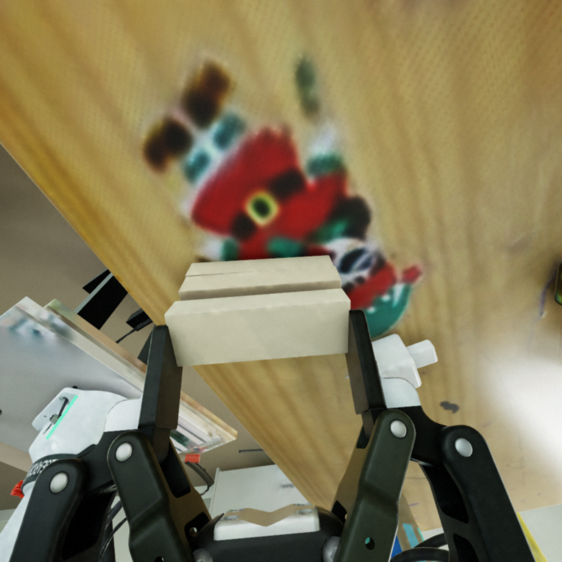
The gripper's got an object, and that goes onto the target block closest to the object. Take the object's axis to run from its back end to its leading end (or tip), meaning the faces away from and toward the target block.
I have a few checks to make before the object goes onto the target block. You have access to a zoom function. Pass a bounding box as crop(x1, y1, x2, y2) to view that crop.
crop(90, 130, 400, 440)
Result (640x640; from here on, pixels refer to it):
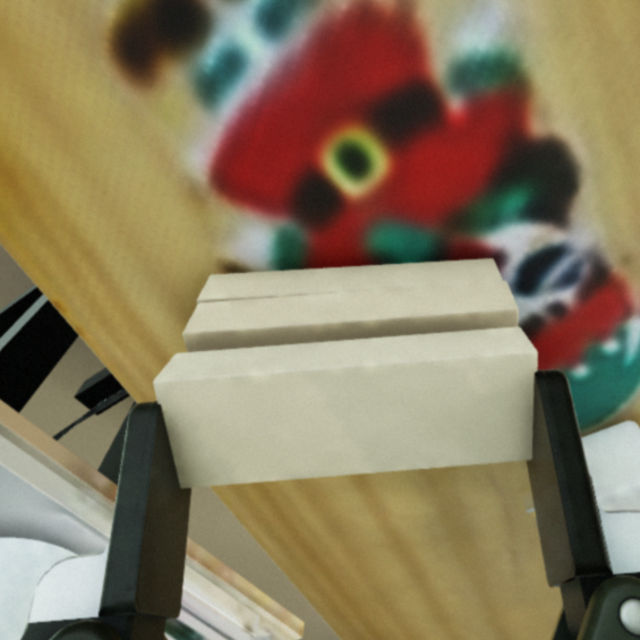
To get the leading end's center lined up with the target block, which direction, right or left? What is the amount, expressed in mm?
right, 0.1 mm
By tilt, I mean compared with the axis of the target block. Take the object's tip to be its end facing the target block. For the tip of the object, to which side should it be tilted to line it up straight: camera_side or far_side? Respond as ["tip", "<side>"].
["tip", "camera_side"]
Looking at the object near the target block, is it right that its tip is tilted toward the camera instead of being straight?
No
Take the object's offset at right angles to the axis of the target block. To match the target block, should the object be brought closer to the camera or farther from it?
Closer
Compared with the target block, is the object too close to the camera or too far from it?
Too far
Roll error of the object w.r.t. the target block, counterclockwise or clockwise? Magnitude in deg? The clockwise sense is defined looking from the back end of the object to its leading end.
0 deg
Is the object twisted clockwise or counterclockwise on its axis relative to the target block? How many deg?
0 deg
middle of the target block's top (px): (355, 365)
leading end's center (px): (353, 390)
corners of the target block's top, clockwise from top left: (179, 332), (521, 307), (516, 395), (205, 417)
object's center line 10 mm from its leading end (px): (352, 412)
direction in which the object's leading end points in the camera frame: [-0.04, -0.32, 0.95]
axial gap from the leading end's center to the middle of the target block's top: 6.5 mm
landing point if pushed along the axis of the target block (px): (354, 373)
